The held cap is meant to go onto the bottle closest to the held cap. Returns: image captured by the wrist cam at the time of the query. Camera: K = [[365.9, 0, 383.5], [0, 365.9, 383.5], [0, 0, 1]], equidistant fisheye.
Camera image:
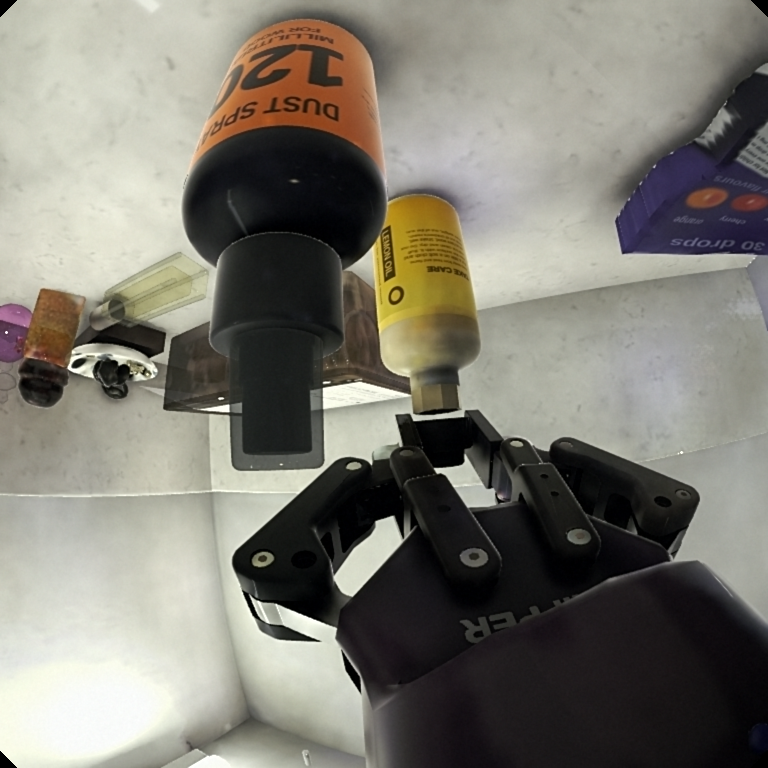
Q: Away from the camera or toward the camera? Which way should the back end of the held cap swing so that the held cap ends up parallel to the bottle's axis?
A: toward

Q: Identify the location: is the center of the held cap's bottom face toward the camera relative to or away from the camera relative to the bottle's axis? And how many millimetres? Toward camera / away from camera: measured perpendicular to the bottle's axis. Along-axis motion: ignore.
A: Unclear from this view: somewhere between 6.0 mm toward and 9.0 mm away. A closer look or another angle would help.

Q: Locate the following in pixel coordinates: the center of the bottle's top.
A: [437, 411]

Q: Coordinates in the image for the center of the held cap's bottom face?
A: [440, 419]

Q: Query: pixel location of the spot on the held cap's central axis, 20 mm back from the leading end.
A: [443, 464]

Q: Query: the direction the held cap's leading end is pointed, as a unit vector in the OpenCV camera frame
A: [-0.07, -0.99, 0.12]

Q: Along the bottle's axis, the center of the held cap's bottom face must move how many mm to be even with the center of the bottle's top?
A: 3.3 mm

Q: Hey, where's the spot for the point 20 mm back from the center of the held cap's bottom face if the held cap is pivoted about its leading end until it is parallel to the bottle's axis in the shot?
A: [444, 464]

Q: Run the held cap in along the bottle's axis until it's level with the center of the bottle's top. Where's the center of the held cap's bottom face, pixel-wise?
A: [439, 411]

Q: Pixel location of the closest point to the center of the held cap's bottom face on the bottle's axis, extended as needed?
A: [438, 419]
